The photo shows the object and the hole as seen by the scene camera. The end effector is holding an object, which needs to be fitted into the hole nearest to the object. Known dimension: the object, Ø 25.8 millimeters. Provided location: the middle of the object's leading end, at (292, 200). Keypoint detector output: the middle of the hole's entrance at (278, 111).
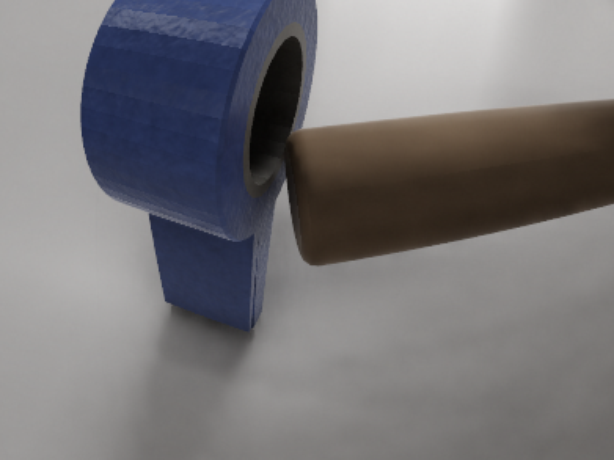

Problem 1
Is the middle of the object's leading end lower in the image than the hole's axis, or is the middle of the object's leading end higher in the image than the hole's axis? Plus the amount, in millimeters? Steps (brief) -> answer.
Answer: Leading end at (292, 200), hole at (278, 111)
Gap along the axis ≈ 5.3 mm
Pushed straight in, it lands at (265, 192)
Its miss has a component of 82.3 px down in the image
Scale that way ≈ 5.48 px/mm
Offset = 82.3 / 5.48 = 15.0 mm
=> 15.0 mm lower

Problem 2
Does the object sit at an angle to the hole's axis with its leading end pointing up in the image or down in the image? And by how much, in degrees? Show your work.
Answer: Leading end at (292, 200)
50 mm back along its center line: (521, 165)
If it were straight, that would be at (544, 265)
The difference has a component of 91.4 px up in the image
At about 4.92 px/mm, that's 91.4 / 4.92 = 18.6 mm
Its tail end leans asin(18.6 / 50) = 22° that way, so its leading end points down in the image
=> 22° down

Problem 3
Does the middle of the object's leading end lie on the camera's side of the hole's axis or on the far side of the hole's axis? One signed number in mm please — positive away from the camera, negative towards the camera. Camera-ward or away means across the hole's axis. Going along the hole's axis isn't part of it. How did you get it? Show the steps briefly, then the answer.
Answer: Leading end at (292, 200), hole at (278, 111)
Gap along the axis ≈ 5.3 mm
Pushed straight in, it lands at (265, 192)
Its miss has a component of 7.9 px away from the camera
Scale that way ≈ 1.38 px/mm
Offset = 7.9 / 1.38 = 5.7 mm
=> +5.7

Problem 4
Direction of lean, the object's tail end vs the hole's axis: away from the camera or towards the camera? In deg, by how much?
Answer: 17° away

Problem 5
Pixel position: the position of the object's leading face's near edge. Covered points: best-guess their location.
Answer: (298, 200)

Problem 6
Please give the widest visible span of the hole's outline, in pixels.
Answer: 153

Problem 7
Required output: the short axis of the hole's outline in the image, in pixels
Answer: 41

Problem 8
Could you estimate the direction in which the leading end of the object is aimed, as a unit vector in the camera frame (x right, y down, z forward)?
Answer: [-0.98, 0.13, -0.15]

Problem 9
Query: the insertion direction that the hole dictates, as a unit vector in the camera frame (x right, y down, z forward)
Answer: [-0.96, -0.25, 0.14]

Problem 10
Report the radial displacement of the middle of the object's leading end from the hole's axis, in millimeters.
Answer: 16.1
